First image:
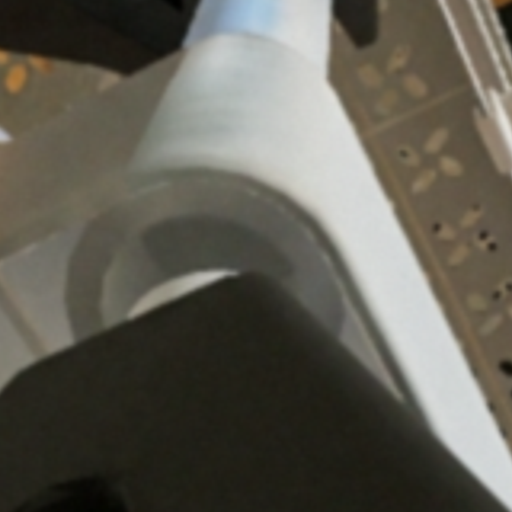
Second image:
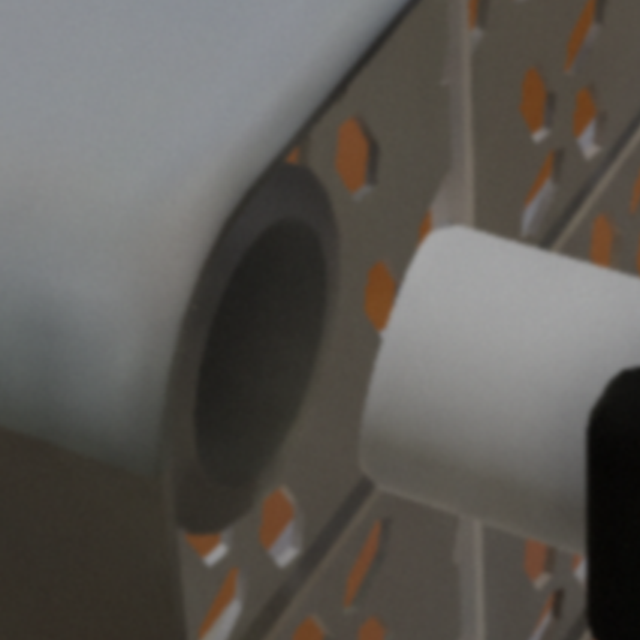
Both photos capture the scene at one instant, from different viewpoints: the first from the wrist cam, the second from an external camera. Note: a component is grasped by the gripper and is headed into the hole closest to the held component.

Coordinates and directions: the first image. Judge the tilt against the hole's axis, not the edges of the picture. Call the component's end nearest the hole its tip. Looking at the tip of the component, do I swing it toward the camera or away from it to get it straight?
Away
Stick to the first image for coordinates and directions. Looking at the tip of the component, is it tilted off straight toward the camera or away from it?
Toward
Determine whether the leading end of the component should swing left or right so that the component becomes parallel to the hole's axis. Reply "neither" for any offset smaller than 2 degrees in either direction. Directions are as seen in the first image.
neither
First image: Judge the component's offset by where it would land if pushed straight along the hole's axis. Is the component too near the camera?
Yes
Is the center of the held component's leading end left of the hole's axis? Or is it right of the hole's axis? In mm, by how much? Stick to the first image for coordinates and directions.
2 mm right
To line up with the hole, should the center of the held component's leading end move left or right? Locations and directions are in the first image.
Left
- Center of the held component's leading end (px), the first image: x=230, y=349
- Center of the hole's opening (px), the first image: x=203, y=312
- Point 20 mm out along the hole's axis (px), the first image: x=161, y=486
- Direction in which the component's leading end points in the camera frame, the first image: [0.10, -0.70, 0.70]
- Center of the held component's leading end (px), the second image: x=399, y=350
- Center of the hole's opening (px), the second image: x=260, y=352
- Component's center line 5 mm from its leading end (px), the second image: x=501, y=382
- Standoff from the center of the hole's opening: 8 mm
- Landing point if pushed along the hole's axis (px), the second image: x=255, y=307
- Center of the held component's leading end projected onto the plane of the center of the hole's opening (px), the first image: x=241, y=292
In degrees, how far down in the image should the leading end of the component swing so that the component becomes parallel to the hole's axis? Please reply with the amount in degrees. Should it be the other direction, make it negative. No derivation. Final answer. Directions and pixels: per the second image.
1
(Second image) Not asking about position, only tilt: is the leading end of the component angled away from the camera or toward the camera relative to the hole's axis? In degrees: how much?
12 degrees toward
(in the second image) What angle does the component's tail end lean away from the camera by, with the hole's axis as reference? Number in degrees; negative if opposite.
12
